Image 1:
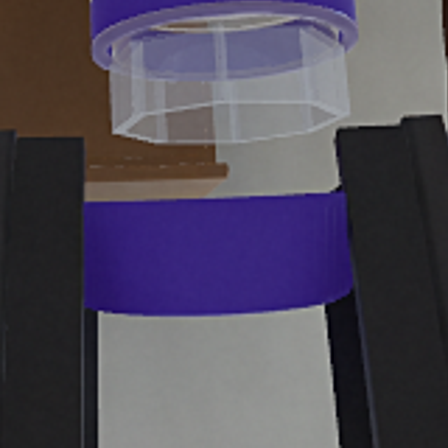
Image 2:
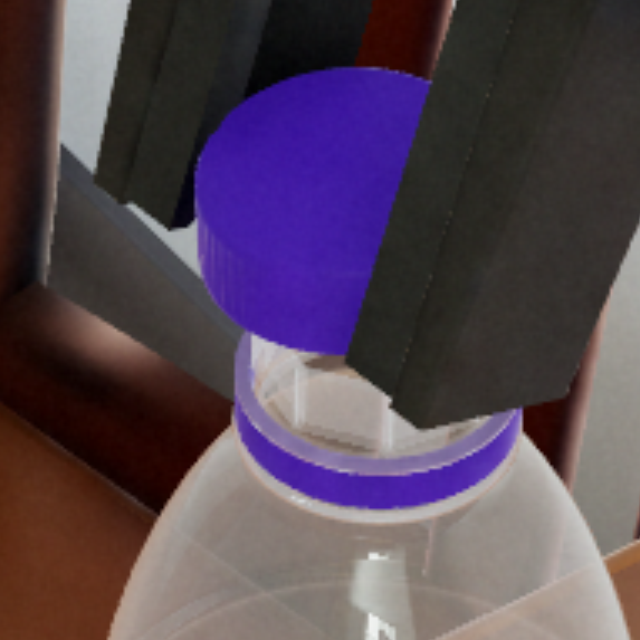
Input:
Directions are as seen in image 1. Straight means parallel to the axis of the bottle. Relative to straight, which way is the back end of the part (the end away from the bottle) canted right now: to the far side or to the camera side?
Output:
Far side

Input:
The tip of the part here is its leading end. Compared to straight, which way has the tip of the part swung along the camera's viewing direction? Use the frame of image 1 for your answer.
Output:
Toward the camera

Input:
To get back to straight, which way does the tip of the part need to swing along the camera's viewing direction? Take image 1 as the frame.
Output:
Away from the camera

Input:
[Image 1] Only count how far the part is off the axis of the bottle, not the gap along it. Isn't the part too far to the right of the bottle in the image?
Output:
No

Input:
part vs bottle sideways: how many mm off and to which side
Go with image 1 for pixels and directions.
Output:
3 mm, left

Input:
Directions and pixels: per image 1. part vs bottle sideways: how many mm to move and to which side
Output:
3 mm, right

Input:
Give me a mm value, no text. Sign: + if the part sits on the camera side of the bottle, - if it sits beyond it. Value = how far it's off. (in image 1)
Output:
-2

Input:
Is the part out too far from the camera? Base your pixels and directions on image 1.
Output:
Yes
